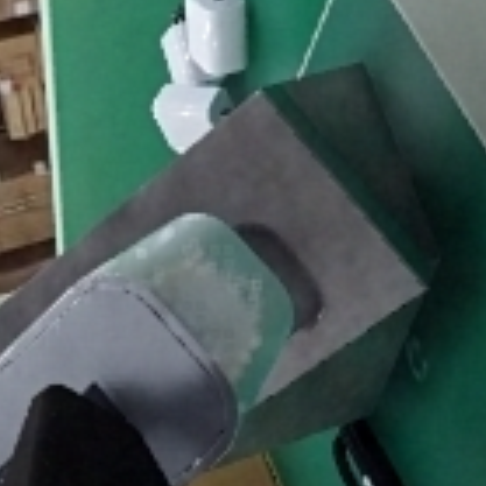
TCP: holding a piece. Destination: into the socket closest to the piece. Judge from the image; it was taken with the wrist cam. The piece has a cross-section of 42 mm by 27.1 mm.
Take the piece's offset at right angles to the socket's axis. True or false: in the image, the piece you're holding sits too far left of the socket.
False

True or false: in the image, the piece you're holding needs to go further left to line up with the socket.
True

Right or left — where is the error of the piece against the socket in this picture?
Right

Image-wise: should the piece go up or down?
Down

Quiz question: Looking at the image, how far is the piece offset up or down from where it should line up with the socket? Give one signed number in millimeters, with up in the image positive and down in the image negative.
+21 mm

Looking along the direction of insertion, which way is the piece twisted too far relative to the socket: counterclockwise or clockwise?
counterclockwise

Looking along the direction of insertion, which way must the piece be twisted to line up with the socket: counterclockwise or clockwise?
clockwise
